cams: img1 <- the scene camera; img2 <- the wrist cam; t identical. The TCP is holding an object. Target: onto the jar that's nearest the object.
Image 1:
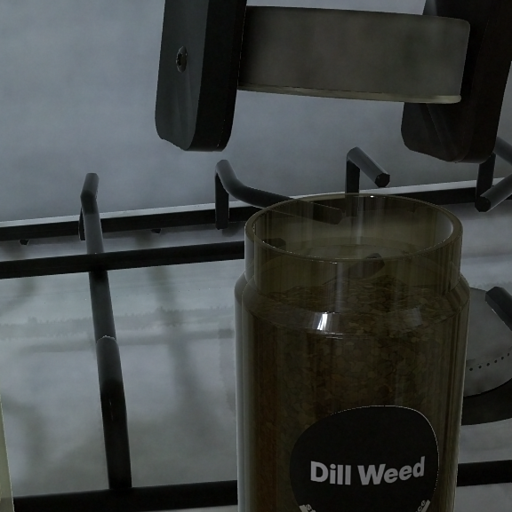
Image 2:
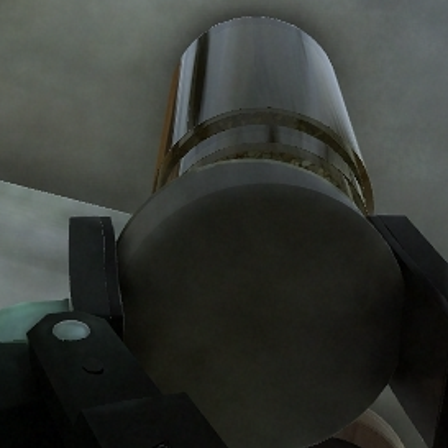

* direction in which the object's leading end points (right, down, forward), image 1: [-0.06, 0.96, 0.27]
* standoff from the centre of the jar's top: 24 mm
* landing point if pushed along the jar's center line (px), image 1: (324, 222)
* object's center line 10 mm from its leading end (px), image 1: (334, 34)
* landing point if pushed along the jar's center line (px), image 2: (241, 224)
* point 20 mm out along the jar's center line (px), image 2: (265, 294)
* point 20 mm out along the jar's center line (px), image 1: (354, 117)
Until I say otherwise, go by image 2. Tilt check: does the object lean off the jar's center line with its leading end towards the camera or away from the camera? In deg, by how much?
6 degrees away
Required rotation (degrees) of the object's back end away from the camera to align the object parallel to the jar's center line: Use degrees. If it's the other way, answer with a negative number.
6
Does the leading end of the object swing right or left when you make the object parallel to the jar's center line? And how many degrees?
11 degrees right
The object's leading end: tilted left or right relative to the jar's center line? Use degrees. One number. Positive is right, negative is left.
-11
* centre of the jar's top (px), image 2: (261, 239)
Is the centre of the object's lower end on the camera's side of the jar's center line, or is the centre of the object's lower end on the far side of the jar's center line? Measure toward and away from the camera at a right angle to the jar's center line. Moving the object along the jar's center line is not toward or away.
camera's side
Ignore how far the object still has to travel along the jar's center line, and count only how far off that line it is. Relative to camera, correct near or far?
Far
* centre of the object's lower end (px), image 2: (243, 290)
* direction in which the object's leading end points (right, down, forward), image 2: [0.01, -0.23, 0.97]
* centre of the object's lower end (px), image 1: (326, 92)
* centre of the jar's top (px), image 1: (351, 224)
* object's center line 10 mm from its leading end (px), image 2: (255, 316)
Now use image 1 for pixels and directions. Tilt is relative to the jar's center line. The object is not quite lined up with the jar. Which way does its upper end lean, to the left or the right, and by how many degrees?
To the right, 6°
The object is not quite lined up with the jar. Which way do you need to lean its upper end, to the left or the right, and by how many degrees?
To the left, 6°
